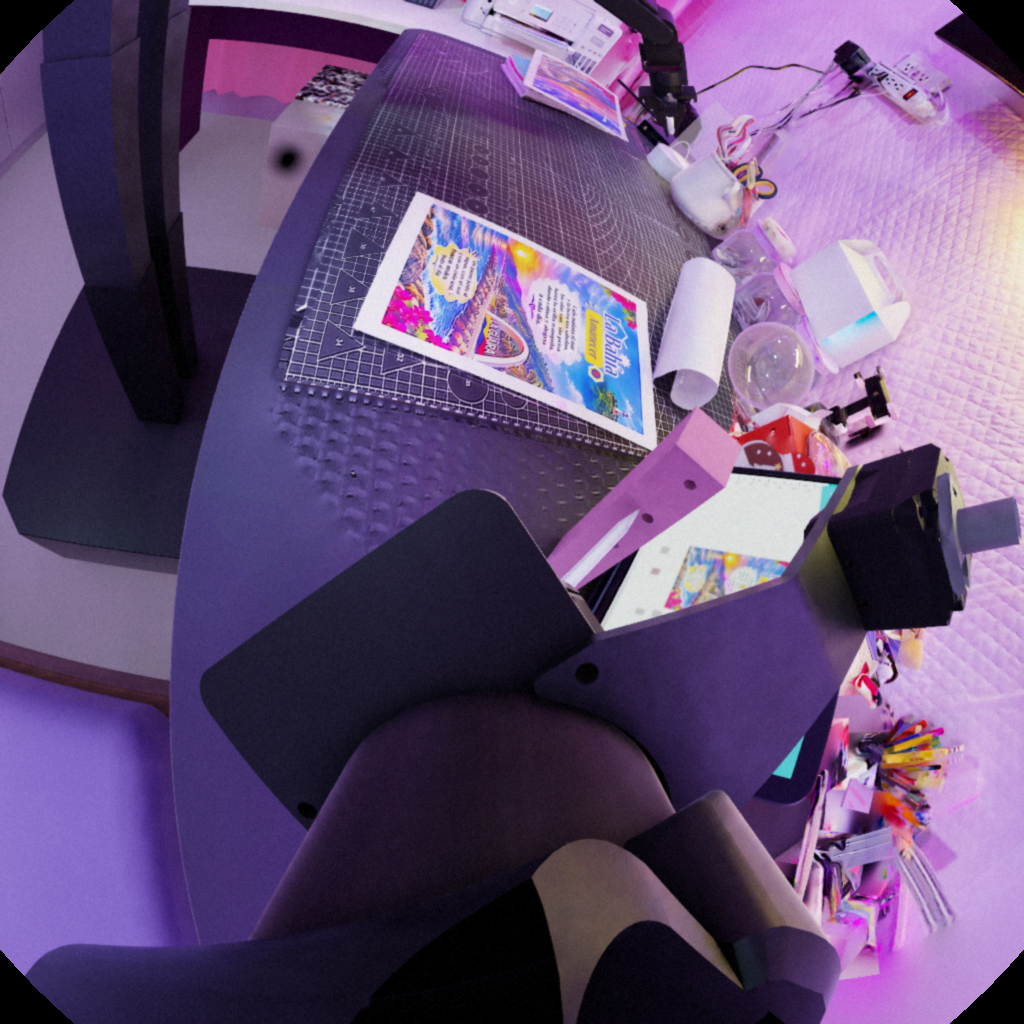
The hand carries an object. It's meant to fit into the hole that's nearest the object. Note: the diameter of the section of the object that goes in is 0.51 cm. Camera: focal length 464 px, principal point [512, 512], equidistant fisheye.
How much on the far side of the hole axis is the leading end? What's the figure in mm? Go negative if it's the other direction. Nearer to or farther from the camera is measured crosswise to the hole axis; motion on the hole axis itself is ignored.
-3
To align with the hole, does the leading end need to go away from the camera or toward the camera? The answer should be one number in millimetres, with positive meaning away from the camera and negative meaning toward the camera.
3
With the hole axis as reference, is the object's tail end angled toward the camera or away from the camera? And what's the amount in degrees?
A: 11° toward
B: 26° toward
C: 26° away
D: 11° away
A
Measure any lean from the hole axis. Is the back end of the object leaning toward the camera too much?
Yes
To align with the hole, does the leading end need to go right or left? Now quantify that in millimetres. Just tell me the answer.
right, 6 mm
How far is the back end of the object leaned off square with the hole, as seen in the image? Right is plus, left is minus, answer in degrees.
-8°
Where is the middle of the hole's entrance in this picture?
[647, 518]
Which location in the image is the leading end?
[638, 509]
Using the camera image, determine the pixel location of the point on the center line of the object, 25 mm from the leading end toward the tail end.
[616, 533]
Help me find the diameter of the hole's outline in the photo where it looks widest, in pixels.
13 px
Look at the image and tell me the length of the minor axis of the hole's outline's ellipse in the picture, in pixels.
9 px
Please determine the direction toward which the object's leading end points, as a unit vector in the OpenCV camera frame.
[0.63, -0.46, 0.63]
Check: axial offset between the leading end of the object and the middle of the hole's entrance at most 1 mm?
yes
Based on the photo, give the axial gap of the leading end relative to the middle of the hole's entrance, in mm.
1 mm
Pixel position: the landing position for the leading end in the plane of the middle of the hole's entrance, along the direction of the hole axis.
[639, 509]
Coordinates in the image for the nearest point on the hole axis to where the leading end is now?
[647, 518]
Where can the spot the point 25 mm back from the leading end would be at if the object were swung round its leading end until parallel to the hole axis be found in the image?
[619, 542]
